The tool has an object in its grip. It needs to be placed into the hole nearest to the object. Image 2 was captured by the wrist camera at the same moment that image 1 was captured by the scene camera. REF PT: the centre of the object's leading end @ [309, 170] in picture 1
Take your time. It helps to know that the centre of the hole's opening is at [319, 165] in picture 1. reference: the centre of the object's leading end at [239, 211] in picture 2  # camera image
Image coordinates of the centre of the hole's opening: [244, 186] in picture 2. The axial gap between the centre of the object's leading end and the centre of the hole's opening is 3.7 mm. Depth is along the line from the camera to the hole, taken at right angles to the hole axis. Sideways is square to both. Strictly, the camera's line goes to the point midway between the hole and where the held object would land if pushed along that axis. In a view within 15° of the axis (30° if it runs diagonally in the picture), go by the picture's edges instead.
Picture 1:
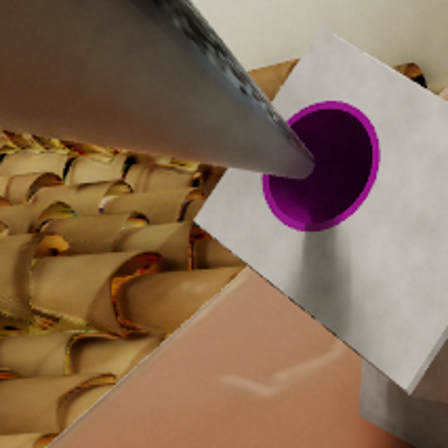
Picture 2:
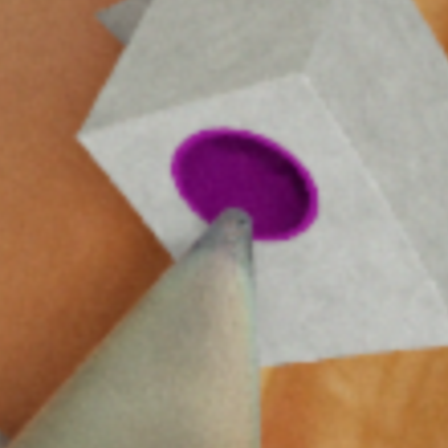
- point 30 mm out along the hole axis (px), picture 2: [191, 314]
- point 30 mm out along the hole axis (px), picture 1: [183, 92]
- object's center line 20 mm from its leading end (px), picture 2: [209, 295]

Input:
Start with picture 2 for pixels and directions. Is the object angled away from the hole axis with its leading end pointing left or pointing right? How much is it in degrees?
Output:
1° left
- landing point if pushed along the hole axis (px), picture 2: [244, 197]

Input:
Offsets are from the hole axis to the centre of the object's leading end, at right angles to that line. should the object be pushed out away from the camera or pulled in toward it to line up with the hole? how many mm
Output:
pulled in toward the camera, 2.0 mm

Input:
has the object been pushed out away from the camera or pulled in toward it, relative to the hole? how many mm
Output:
pushed out away from the camera, 2.0 mm

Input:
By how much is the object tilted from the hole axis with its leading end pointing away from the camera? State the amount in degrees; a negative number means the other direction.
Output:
1
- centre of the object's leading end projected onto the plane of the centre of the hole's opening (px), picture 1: [323, 177]

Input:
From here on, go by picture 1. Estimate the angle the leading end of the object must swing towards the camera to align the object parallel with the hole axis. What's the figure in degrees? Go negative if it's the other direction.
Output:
0
